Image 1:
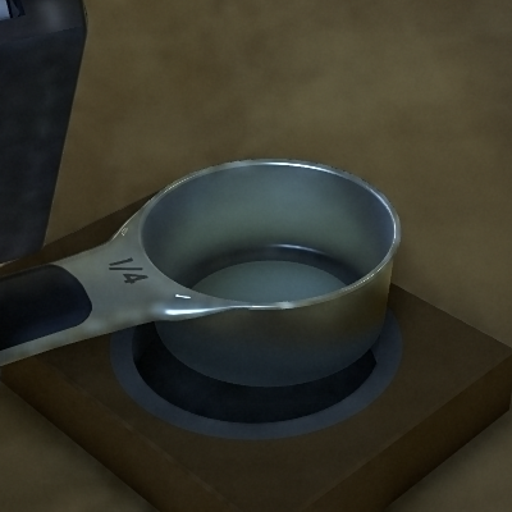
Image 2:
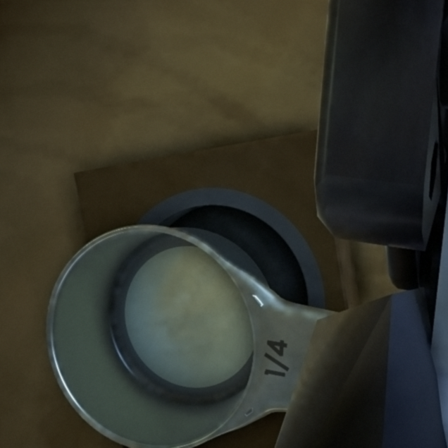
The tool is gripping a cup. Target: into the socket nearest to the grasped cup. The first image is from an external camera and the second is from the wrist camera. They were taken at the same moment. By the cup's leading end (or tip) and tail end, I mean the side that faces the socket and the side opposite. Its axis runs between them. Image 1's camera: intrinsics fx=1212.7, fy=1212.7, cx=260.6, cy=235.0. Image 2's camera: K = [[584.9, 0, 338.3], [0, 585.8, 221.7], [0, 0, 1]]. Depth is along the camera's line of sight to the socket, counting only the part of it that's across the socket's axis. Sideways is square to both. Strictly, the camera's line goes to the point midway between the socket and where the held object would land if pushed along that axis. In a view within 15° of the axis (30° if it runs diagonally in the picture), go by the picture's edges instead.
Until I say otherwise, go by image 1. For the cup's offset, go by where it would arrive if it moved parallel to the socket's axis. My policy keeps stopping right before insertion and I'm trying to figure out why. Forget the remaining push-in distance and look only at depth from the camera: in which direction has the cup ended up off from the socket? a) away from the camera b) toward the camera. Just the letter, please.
a
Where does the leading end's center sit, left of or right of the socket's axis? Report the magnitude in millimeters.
right, 3 mm
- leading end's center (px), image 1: (269, 315)
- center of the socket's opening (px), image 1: (256, 338)
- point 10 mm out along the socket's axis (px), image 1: (255, 303)
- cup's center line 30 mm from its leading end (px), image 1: (267, 208)
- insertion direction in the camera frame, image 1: [0.02, 0.83, 0.55]
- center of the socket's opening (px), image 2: (214, 301)
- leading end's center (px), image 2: (191, 316)
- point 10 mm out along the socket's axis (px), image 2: (200, 308)
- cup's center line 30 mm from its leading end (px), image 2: (138, 345)
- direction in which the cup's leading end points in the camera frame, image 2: [0.19, -0.08, 0.98]
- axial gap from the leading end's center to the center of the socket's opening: 0 mm
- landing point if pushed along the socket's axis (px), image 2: (191, 316)
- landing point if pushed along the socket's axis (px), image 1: (269, 316)
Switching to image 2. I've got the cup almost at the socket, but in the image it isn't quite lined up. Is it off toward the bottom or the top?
bottom
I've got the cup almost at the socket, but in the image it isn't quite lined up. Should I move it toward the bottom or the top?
top
